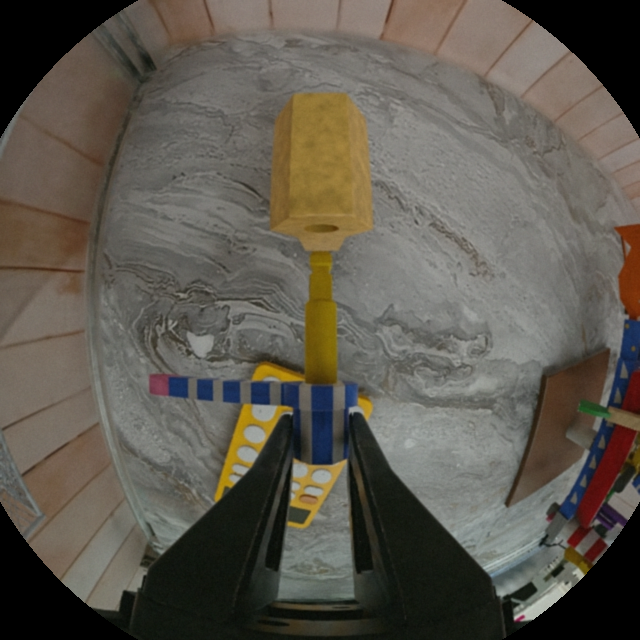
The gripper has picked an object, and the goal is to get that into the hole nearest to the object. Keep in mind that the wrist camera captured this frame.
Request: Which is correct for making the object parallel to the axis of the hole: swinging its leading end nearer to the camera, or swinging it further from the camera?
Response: nearer
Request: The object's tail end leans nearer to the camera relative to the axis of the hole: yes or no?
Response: yes
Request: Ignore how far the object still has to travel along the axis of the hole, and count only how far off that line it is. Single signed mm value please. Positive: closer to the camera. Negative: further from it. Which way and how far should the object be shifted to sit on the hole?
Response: -3.1
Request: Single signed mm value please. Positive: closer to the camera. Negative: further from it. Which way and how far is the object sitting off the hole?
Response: 3.1
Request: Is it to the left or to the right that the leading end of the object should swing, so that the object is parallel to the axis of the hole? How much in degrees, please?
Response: 0 degrees
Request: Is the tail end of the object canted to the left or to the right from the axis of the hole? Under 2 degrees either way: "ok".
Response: ok
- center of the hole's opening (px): [321, 228]
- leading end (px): [320, 253]
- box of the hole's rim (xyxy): [303, 224, 339, 232]
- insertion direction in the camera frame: [-0.01, -0.99, -0.12]
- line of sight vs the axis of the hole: 76 degrees
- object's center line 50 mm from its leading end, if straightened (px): [321, 374]
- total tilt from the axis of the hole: 16 degrees
